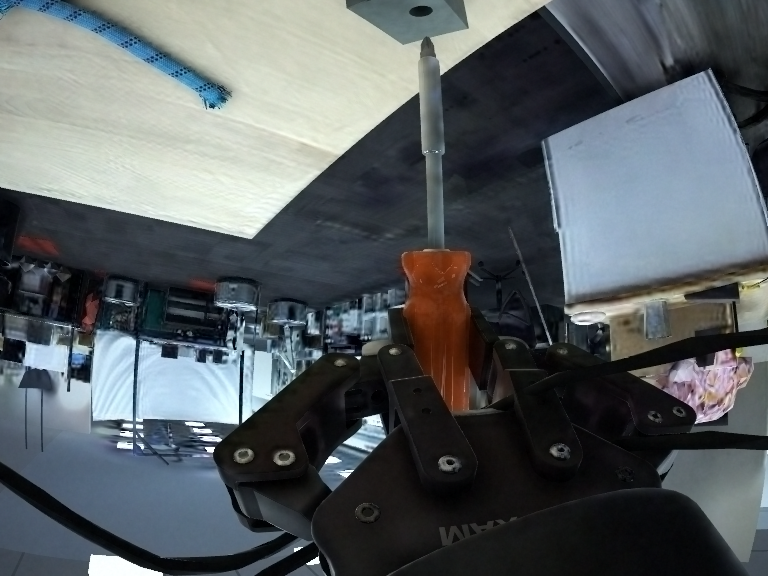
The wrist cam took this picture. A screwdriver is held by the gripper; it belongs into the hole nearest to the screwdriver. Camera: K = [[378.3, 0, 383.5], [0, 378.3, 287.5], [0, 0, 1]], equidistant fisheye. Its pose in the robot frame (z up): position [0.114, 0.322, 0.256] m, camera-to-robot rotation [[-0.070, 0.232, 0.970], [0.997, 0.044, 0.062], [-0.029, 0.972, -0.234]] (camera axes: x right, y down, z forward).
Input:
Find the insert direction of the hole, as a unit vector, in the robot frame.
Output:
[-0.41, -0.15, -0.90]

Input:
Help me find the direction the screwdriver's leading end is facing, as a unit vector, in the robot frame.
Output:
[-0.30, -0.07, -0.95]

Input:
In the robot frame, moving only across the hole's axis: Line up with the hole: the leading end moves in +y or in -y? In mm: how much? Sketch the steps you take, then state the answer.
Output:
Move right ≈ -0.9 mm, along [-0.25, 0.97, -0.05]
Move away from the camera ≈ 5.5 mm, along [0.88, 0.21, -0.43]
y: -0.9 × 0.97 + 5.5 × 0.21 = 0.3 mm
So: 0.3 mm +y

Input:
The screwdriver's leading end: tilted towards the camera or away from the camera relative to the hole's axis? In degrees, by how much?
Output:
8° away

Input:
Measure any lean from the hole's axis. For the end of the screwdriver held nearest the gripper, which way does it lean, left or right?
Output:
left

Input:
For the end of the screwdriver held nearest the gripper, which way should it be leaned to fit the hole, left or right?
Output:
right

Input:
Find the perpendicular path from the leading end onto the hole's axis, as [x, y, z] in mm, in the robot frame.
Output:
[5.1, 0.3, -2.4]

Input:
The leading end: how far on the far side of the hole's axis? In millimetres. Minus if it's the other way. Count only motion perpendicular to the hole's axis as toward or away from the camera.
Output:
-5.5

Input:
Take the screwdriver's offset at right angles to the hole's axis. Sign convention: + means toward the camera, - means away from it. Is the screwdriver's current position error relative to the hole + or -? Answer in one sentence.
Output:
The error is +.
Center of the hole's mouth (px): (420, 11)
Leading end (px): (426, 37)
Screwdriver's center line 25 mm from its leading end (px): (429, 81)
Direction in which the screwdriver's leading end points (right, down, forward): [-0.02, -1.00, -0.07]
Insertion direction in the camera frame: [-0.10, -0.98, -0.19]
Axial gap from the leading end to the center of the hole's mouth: 19.0 mm
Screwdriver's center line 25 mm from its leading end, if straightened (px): (433, 83)
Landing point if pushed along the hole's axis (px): (422, 6)
